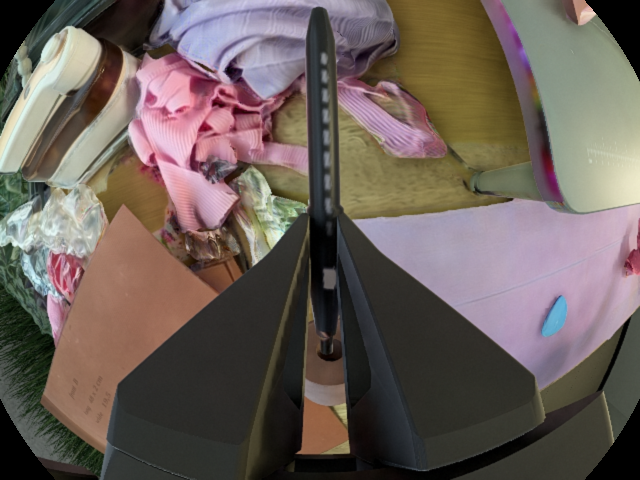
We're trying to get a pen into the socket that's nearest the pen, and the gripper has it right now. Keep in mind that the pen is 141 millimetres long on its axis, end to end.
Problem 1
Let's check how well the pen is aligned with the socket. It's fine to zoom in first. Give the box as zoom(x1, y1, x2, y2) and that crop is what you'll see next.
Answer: zoom(250, 280, 360, 390)
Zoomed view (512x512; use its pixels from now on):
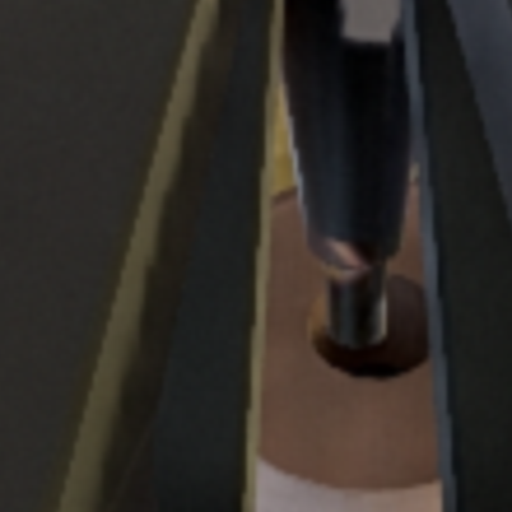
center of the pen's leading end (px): [356, 329]
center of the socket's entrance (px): [375, 324]
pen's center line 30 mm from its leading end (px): [352, 68]
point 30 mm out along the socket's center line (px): [373, 135]
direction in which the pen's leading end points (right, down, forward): [0.03, 0.95, 0.30]
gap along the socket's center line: 2.5 mm
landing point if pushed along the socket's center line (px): [357, 341]
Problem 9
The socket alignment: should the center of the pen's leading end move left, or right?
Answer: right
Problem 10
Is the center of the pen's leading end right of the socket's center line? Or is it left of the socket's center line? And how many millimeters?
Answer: left, 1.8 mm
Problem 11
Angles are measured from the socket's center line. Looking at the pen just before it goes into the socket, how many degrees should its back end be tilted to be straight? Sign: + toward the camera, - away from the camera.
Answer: +16.1°
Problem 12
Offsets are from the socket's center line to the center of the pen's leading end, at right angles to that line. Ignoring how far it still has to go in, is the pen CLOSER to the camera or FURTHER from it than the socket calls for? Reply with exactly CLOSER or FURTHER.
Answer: CLOSER
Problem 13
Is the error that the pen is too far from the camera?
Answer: No
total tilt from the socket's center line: 16.1°
